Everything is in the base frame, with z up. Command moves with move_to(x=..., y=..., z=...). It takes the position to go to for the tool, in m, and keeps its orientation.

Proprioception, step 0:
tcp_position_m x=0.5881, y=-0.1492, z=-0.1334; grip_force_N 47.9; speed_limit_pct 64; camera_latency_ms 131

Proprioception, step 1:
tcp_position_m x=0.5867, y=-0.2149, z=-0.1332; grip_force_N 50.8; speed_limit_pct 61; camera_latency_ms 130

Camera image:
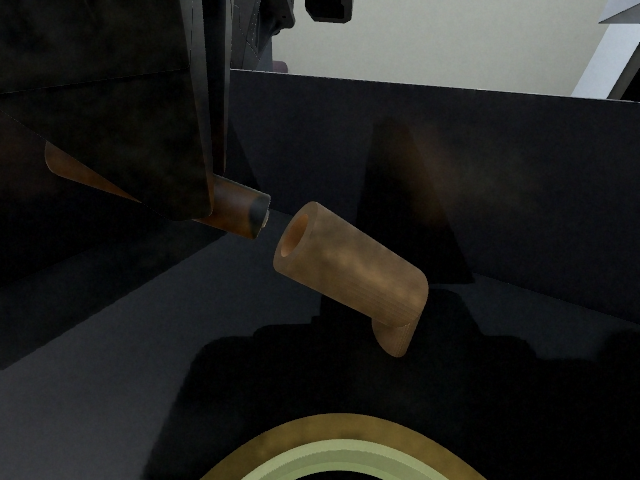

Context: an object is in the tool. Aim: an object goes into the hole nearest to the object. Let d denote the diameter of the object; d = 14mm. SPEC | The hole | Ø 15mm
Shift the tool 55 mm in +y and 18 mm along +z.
move_to(x=0.5867, y=-0.1599, z=-0.1152)

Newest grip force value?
50.8 N
